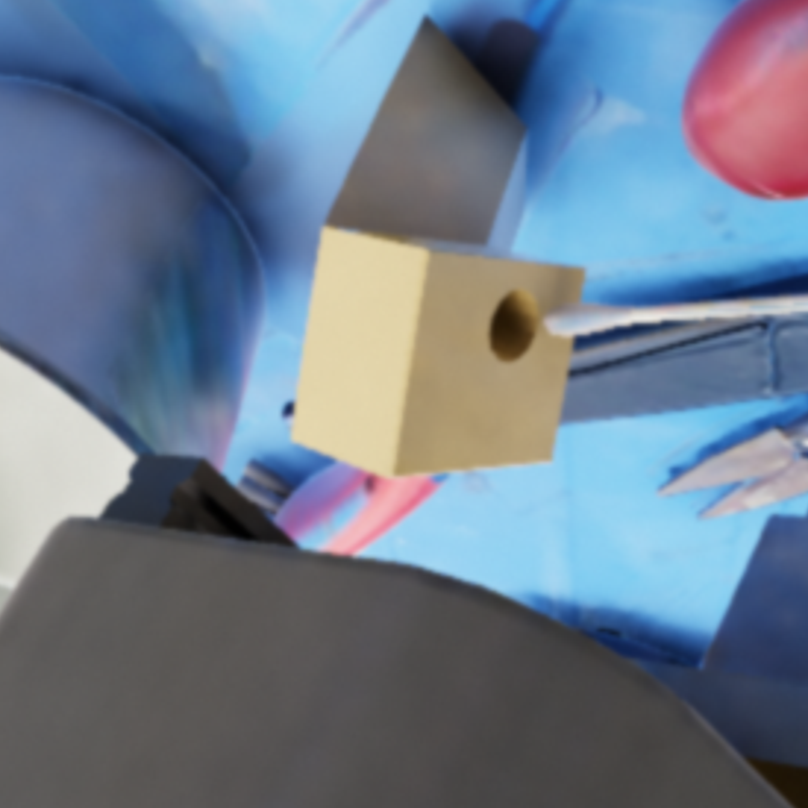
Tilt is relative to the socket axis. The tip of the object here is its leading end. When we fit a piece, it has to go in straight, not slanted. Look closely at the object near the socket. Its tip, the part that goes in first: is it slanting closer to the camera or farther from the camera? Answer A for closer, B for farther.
B

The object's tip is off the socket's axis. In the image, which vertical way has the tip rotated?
Down

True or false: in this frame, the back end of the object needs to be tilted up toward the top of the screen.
False

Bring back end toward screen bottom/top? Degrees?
Toward screen bottom, 15°

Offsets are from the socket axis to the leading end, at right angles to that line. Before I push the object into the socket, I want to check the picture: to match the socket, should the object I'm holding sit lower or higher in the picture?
lower

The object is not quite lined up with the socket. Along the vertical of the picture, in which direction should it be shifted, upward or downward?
Downward

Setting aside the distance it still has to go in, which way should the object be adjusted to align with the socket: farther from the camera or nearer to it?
Nearer

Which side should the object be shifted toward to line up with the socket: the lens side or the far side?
the lens side

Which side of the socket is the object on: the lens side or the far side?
the far side
